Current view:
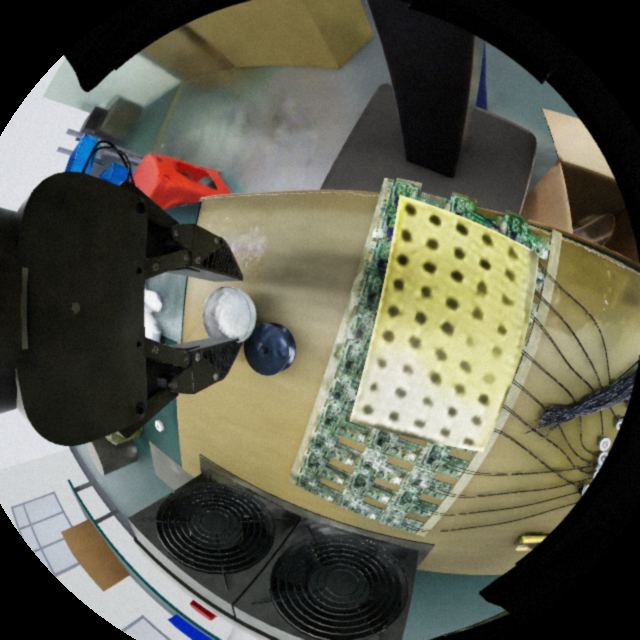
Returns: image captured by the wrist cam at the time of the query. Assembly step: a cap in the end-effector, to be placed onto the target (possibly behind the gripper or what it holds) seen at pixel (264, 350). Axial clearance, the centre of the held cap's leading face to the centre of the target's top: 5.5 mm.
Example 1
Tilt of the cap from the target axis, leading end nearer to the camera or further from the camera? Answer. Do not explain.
Further

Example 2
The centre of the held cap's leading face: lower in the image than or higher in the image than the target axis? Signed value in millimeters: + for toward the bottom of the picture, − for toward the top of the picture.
-29.8

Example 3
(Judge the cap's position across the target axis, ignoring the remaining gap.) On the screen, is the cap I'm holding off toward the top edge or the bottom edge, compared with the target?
top

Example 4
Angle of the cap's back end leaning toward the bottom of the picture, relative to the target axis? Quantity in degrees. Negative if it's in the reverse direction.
2

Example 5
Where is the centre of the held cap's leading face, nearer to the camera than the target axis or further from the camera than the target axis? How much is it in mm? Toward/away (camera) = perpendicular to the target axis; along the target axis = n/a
Further, 24.4 mm

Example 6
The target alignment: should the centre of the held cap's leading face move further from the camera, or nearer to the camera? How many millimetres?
Nearer, 24.4 mm

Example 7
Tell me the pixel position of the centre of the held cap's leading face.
(230, 316)

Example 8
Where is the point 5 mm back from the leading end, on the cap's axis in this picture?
(227, 316)

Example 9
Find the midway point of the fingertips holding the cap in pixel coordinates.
(230, 316)

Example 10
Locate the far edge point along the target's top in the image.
(243, 351)

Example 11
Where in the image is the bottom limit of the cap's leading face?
(235, 345)

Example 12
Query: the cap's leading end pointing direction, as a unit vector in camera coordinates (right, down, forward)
[0.20, -0.05, 0.98]

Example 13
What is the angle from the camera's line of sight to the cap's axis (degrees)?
31 degrees

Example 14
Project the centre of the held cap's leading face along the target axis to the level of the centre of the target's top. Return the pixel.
(235, 316)

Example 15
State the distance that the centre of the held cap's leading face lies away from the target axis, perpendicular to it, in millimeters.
38.5 mm
